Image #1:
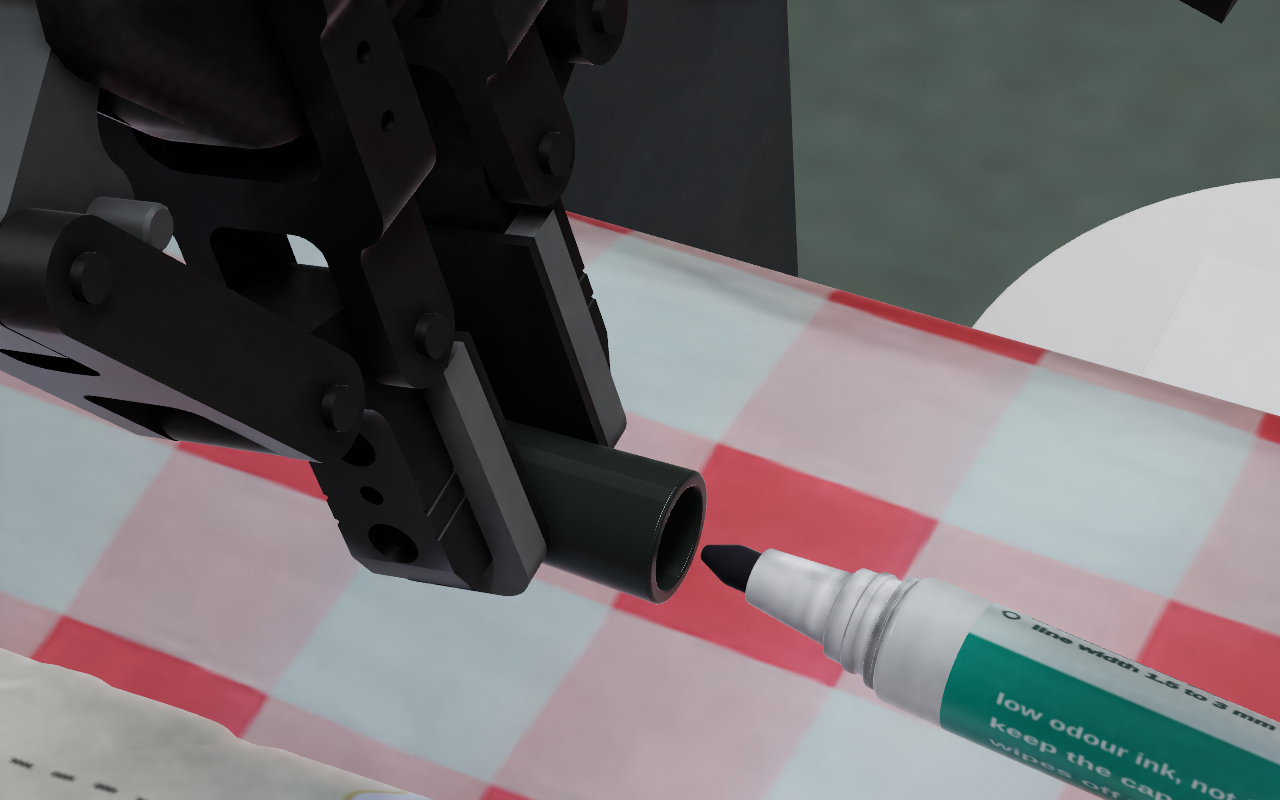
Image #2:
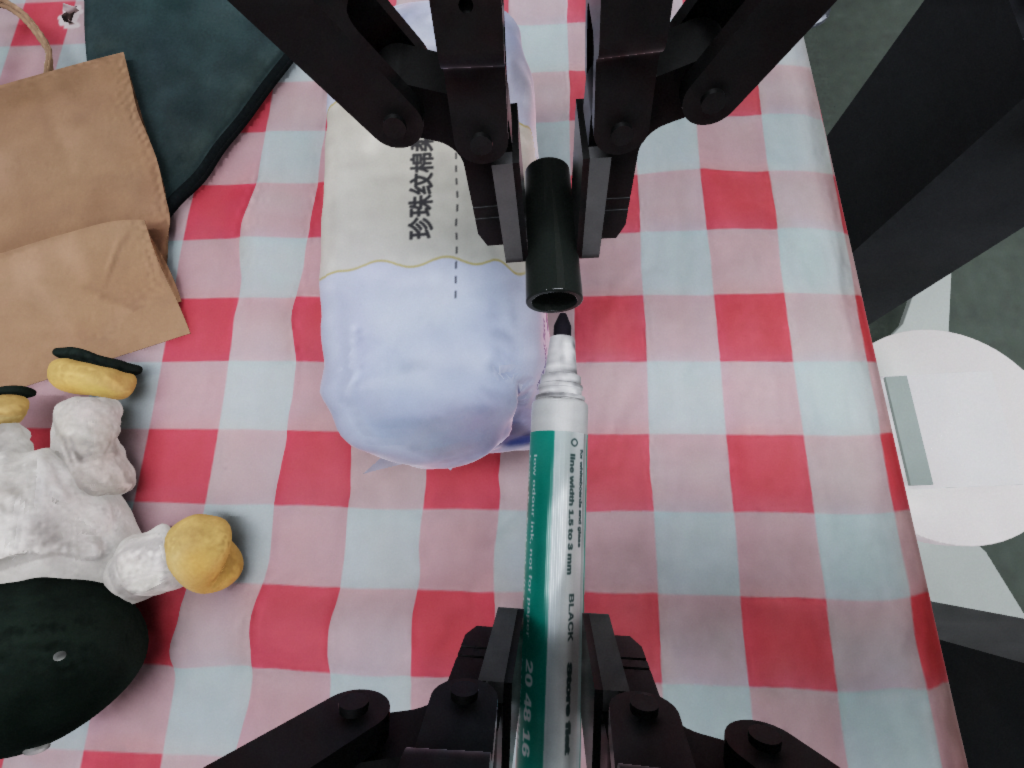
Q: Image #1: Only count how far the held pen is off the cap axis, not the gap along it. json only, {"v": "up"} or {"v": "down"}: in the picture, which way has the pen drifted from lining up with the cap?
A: {"v": "down"}
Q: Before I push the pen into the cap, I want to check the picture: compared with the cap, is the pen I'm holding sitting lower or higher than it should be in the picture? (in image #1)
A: lower
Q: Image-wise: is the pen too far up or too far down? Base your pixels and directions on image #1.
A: Too far down
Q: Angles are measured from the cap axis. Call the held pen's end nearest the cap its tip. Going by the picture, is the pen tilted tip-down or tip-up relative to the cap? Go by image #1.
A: tip-up
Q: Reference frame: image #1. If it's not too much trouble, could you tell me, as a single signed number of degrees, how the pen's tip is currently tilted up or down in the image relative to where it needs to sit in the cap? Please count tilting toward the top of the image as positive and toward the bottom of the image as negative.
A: +5.4°
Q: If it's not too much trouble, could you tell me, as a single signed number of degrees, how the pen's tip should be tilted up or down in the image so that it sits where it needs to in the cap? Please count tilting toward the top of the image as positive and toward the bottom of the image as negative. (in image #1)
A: -5.4°
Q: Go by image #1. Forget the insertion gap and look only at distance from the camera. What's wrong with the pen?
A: Too far from the camera.
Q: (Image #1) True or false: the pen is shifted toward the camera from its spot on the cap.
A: False
